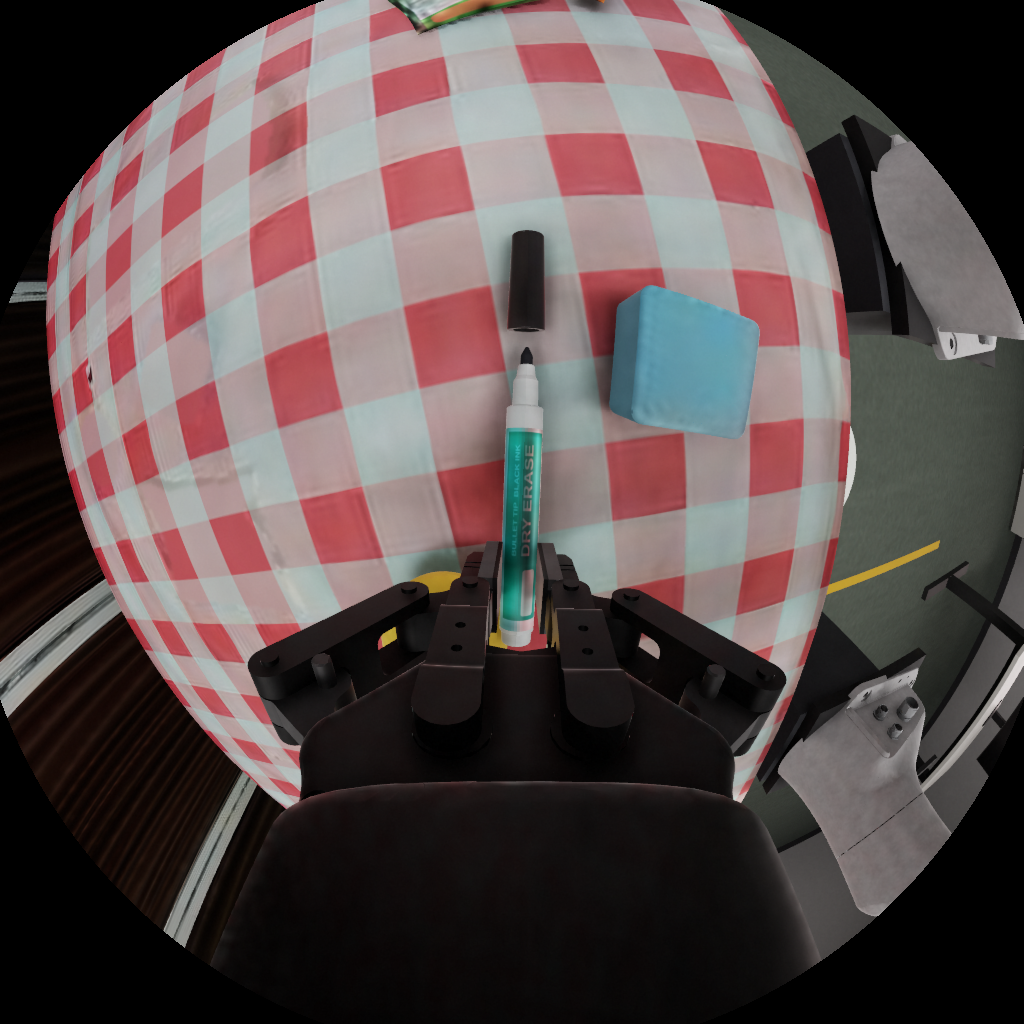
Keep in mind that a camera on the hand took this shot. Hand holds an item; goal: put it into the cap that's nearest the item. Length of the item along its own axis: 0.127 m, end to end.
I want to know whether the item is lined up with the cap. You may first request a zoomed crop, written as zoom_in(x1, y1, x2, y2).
zoom_in(490, 300, 600, 410)
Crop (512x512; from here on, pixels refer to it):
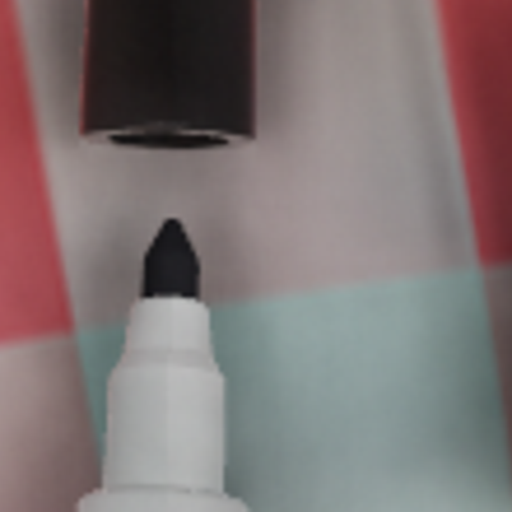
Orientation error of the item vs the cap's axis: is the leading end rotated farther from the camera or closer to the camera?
Farther
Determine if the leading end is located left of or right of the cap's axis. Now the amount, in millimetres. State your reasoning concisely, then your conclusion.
Leading end at [172, 220], cap at [168, 139]
Gap along the axis ≈ 7.8 mm
Pushed straight in, it lands at [174, 136]
Its miss has a component of 6.2 px right
Scale that way ≈ 11.08 px/mm
Offset = 6.2 / 11.08 = 0.6 mm
So: Right, 0.6 mm
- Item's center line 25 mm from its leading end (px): [163, 486]
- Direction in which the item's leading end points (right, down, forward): [0.04, -0.99, -0.11]
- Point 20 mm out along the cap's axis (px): [163, 351]
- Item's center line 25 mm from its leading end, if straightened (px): [165, 490]
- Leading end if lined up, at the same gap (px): [166, 222]
